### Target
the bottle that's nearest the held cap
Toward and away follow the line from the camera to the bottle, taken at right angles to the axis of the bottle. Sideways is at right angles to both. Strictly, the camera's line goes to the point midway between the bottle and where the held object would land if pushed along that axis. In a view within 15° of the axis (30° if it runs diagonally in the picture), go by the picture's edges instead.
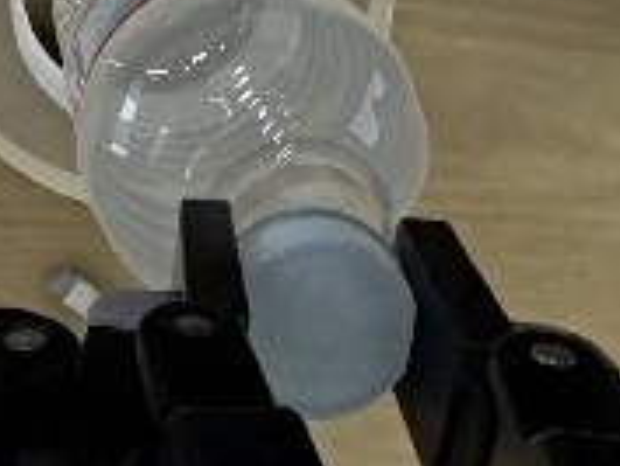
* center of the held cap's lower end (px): (305, 303)
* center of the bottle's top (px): (313, 261)
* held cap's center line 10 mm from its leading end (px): (317, 327)
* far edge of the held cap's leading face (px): (349, 385)
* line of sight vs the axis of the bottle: 30 degrees
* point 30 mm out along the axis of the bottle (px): (373, 367)
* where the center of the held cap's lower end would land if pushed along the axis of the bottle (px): (296, 286)
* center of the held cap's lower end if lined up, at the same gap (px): (322, 278)
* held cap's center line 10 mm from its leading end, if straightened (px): (323, 338)
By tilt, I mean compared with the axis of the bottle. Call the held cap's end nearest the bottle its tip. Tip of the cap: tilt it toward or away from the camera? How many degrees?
Toward, 10°
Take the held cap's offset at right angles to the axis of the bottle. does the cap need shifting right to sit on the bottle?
yes
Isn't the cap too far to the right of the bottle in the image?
No
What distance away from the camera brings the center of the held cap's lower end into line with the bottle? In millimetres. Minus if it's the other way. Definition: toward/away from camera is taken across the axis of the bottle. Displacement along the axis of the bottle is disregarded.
-2.4
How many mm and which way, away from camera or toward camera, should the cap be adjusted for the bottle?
2.4 mm toward the camera.
